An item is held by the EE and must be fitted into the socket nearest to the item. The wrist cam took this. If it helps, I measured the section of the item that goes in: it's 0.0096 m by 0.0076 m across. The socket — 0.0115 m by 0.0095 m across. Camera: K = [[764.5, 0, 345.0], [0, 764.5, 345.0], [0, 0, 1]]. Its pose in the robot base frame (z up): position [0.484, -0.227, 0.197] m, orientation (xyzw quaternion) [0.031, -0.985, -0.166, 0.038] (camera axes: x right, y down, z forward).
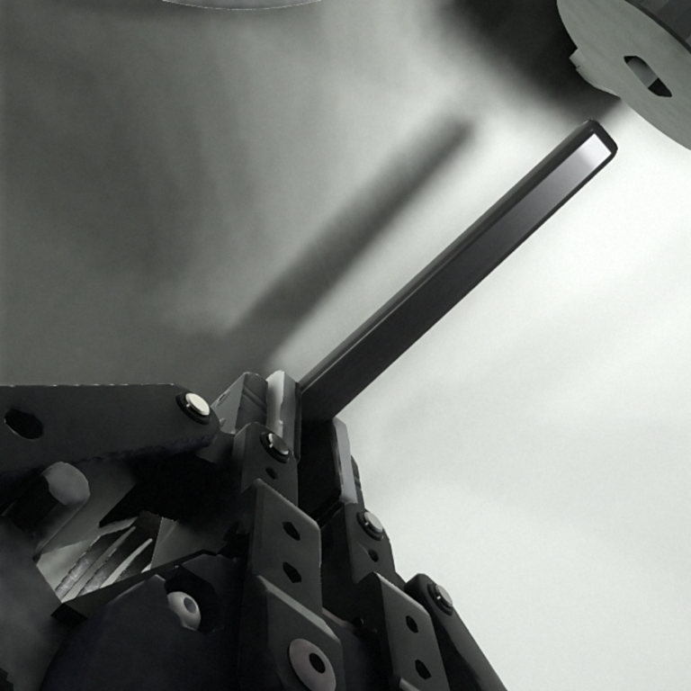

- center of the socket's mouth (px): [647, 76]
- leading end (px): [606, 132]
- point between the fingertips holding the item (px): [282, 421]
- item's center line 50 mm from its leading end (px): [427, 296]
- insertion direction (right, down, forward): [0.68, -0.70, -0.20]
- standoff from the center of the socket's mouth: 13.2 mm
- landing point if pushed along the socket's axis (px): [656, 82]
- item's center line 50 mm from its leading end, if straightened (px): [434, 307]
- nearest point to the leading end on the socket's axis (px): [598, 126]
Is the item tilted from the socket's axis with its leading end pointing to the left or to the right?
right
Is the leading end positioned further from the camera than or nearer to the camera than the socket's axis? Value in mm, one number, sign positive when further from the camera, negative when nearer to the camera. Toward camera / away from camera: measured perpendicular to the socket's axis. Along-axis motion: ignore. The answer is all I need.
-1.0
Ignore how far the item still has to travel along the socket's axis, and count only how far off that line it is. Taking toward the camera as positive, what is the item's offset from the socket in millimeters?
1.0 mm
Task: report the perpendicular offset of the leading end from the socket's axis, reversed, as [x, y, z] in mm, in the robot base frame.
[1.3, -1.0, -1.6]
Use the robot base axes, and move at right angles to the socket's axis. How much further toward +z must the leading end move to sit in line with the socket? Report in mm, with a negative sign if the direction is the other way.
-1.6
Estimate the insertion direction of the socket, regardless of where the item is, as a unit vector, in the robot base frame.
[-0.63, -0.78, 0.00]
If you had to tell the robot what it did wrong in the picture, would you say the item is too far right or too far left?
I'd say it's too far right.
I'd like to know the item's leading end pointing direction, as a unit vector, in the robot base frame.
[-0.65, -0.76, 0.09]
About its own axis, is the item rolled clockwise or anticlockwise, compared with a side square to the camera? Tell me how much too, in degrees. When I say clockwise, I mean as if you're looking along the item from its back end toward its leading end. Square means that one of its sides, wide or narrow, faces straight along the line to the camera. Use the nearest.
clockwise, 18°
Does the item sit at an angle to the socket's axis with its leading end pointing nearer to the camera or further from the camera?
nearer
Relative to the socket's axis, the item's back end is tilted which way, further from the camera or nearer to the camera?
further
